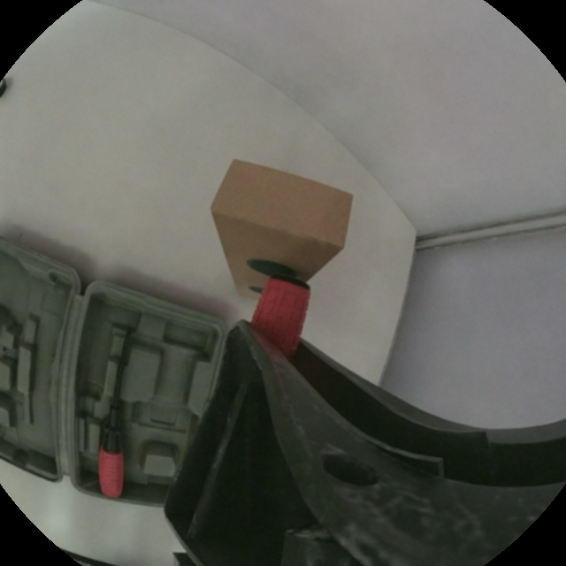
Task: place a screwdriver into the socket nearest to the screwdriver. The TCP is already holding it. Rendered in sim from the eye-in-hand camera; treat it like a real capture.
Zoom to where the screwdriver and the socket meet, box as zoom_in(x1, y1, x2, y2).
zoom_in(240, 210, 390, 360)
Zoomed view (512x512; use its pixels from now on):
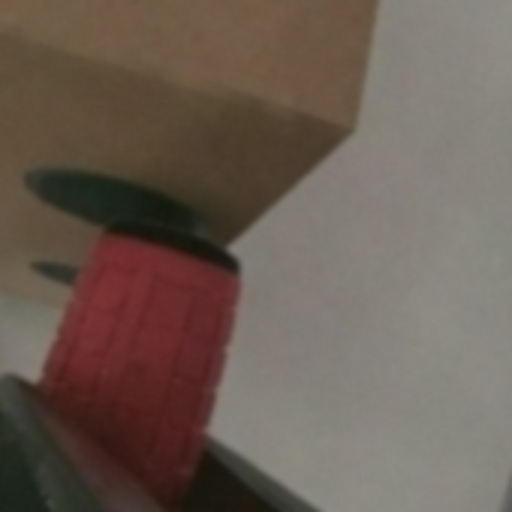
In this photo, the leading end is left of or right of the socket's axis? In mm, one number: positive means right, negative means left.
8.6
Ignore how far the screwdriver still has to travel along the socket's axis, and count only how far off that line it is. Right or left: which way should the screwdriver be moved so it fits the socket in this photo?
left
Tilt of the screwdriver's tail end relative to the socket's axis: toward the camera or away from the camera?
Away
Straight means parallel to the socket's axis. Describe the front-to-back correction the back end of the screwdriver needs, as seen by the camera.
Leaning toward the camera
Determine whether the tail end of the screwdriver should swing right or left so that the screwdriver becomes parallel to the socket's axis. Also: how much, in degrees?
Right, 2°
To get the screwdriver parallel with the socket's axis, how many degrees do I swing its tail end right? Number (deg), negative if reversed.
2
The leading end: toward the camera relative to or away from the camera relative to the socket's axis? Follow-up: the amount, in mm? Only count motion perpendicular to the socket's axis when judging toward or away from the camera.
Toward, 7.1 mm
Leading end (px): (178, 232)
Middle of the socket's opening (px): (116, 207)
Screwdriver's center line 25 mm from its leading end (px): (116, 424)
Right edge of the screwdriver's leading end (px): (244, 254)
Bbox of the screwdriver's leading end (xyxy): [112, 208, 244, 255]
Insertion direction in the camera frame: [0.26, -0.94, 0.23]
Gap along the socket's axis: 2.9 mm
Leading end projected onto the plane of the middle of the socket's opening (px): (184, 210)
